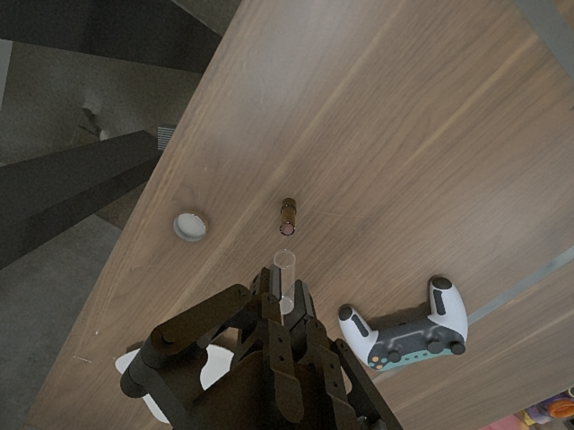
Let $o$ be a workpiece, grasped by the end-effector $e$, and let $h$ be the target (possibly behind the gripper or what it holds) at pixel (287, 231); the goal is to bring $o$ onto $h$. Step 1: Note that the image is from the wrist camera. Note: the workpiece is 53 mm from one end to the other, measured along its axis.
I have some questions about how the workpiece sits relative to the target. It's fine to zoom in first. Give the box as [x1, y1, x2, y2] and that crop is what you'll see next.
[240, 180, 340, 280]
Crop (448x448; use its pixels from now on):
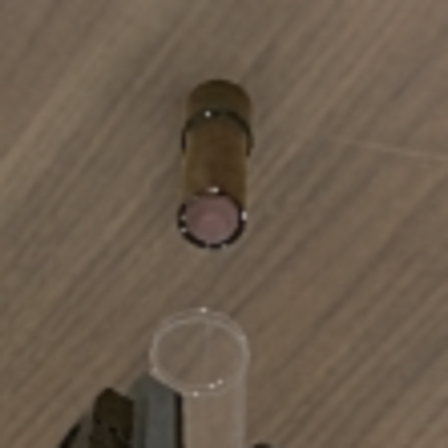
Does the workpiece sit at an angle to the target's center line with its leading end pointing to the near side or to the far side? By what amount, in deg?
0°
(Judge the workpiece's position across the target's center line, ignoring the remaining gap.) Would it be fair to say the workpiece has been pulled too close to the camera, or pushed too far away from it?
pushed
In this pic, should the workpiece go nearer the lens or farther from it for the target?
Nearer
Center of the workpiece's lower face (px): (200, 348)
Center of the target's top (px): (210, 227)
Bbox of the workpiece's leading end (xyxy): [152, 308, 248, 386]
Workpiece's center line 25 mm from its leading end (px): (193, 436)
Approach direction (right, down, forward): [0.03, -0.44, 0.90]
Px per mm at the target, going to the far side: 4.1
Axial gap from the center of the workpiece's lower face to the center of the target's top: 33.8 mm
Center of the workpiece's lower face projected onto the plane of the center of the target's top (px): (206, 255)
